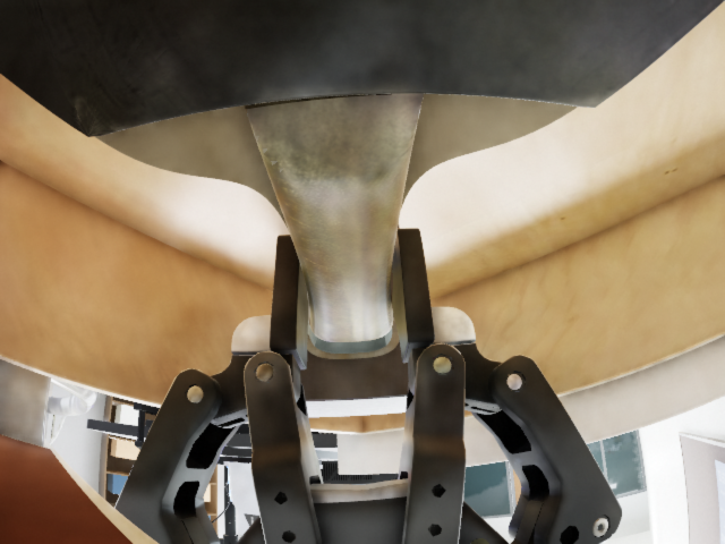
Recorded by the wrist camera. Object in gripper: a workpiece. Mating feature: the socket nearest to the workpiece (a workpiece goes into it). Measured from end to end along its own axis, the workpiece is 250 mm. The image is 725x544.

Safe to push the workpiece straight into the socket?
Yes. It's lined up and straight, so guide it straight in.

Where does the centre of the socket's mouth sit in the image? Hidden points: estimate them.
(349, 325)

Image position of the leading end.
(350, 317)

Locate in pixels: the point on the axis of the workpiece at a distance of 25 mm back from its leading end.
(348, 288)

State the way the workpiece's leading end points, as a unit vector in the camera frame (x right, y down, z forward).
[-0.01, 0.50, 0.87]

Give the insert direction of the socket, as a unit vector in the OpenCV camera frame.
[-0.02, 0.50, 0.86]

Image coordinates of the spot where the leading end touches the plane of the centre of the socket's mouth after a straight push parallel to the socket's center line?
(350, 324)

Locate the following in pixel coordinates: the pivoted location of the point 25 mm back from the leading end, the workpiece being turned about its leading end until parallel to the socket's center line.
(349, 287)
